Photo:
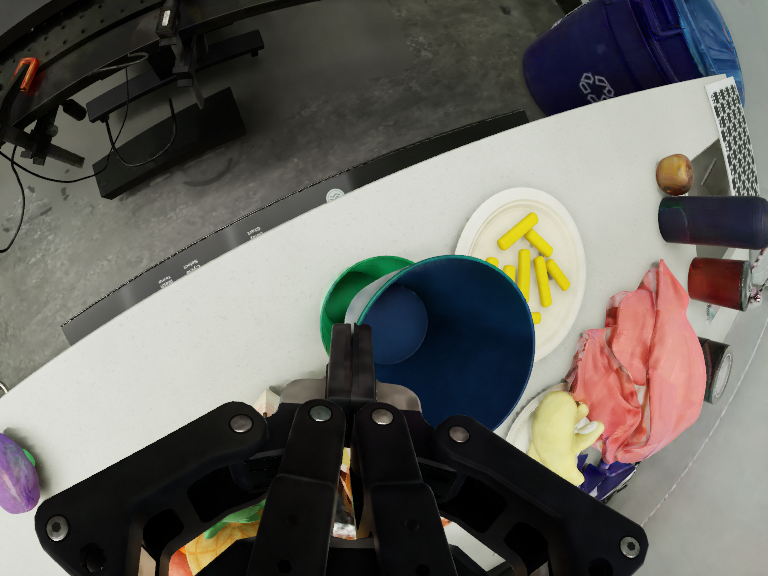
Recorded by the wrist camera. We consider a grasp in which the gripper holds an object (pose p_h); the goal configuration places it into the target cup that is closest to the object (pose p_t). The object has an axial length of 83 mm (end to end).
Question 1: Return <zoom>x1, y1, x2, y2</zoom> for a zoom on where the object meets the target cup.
<zoom>260, 210, 540, 490</zoom>
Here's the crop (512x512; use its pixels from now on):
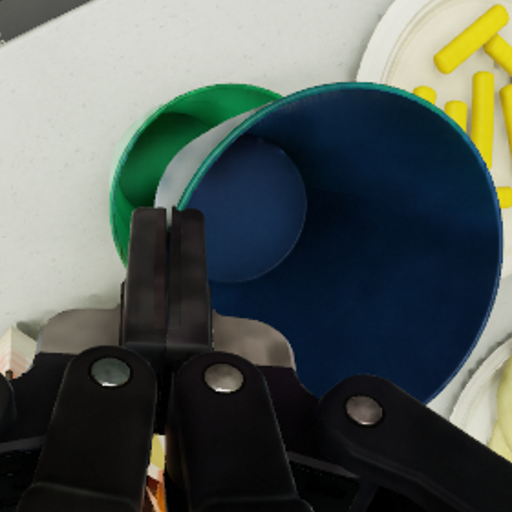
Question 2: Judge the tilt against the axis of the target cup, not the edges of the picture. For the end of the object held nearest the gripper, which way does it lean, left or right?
left
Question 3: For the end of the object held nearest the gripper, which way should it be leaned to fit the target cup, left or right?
right
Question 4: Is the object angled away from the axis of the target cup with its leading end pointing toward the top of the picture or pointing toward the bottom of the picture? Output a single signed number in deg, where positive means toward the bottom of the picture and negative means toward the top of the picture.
2
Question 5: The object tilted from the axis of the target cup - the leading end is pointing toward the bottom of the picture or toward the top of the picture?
down
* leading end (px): (233, 208)
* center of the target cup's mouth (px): (231, 205)
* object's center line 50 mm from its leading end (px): (292, 243)
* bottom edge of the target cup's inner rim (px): (230, 315)
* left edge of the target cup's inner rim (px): (114, 213)
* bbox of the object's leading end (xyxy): [153, 127, 308, 285]
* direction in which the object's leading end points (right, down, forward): [-0.28, -0.08, 0.96]
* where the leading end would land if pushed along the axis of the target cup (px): (230, 205)
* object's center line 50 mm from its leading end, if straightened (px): (300, 250)
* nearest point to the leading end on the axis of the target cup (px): (234, 208)
